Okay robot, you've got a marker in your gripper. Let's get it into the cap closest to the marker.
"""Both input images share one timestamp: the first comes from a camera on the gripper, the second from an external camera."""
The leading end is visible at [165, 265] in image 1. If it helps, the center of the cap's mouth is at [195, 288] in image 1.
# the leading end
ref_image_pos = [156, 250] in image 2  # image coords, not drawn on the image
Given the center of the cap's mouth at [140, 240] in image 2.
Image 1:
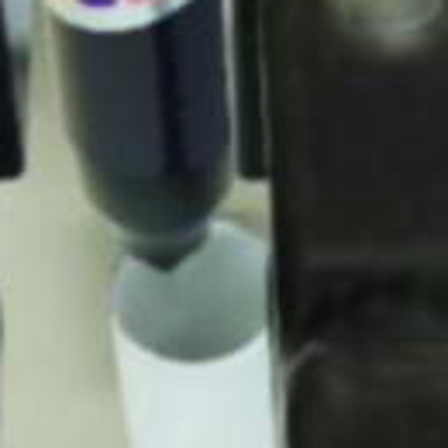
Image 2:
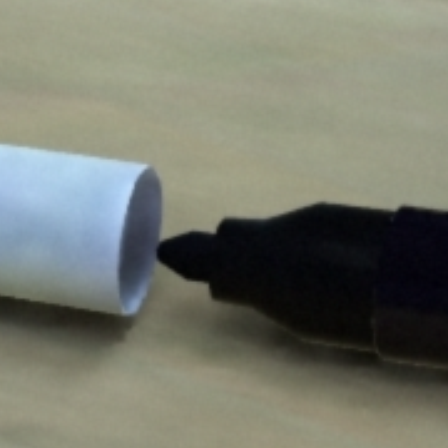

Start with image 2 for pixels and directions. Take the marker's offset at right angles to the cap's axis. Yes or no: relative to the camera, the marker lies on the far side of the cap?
Yes
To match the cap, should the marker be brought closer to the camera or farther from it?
Closer
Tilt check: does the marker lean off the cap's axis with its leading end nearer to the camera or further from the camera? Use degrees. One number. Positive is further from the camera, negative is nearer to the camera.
1
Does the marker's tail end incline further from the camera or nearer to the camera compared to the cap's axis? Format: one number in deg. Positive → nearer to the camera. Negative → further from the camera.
1
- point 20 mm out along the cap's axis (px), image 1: [183, 143]
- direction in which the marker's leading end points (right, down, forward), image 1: [-0.01, 0.68, 0.73]
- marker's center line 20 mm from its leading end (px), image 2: [359, 278]
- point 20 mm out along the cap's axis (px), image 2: [344, 271]
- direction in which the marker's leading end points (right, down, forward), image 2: [-0.96, -0.13, 0.23]
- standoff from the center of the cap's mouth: 0.9 mm
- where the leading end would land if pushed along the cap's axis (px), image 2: [146, 249]
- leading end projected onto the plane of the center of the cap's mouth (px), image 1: [166, 271]
